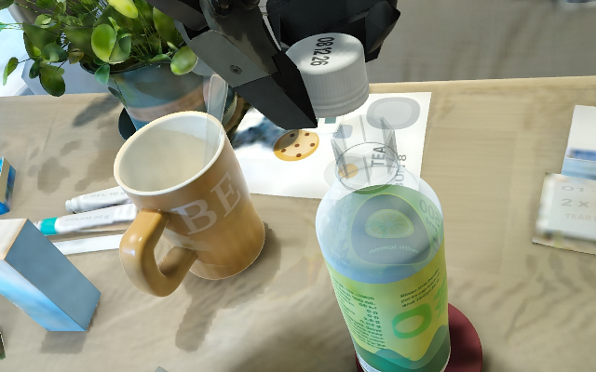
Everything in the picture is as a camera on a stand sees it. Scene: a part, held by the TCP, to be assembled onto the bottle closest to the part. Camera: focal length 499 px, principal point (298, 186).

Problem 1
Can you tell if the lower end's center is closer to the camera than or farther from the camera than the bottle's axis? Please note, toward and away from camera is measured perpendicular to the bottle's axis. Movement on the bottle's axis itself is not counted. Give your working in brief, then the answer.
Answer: Lower end at (329, 97), bottle at (361, 134)
Gap along the axis ≈ 17.7 mm
Pushed straight on, it lands at (337, 129)
Its miss has a component of 10.7 px farther from the camera
Scale that way ≈ 1.56 px/mm
Offset = 10.7 / 1.56 = 6.9 mm
=> Farther

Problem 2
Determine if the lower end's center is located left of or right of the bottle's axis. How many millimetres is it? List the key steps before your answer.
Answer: Lower end at (329, 97), bottle at (361, 134)
Gap along the axis ≈ 17.7 mm
Pushed straight on, it lands at (337, 129)
Its miss has a component of 22.7 px left
Scale that way ≈ 2.38 px/mm
Offset = 22.7 / 2.38 = 9.5 mm
=> Left, 9.5 mm

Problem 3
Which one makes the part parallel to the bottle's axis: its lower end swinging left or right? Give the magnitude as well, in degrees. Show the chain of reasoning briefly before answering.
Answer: Lower end at (329, 97)
20 mm back along its center line: (323, 51)
If it were straight, that would be at (319, 55)
The difference has a component of 4.1 px right
At about 2.66 px/mm, that's 4.1 / 2.66 = 1.5 mm
Its upper end leans asin(1.5 / 20) = 4° that way, so its lower end points left
=> Right, 4 deg

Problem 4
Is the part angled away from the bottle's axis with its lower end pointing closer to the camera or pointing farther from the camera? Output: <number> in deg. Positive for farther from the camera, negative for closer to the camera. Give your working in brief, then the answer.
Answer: If it were straight, the part would be seen about 53° from end-on
It's seen about 58° from end-on
Its upper end leans 58 - 53 = 5° farther from the camera, so its lower end points closer to the camera
=> -5

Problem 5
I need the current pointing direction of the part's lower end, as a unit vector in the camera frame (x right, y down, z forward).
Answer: [0.16, 0.74, 0.66]
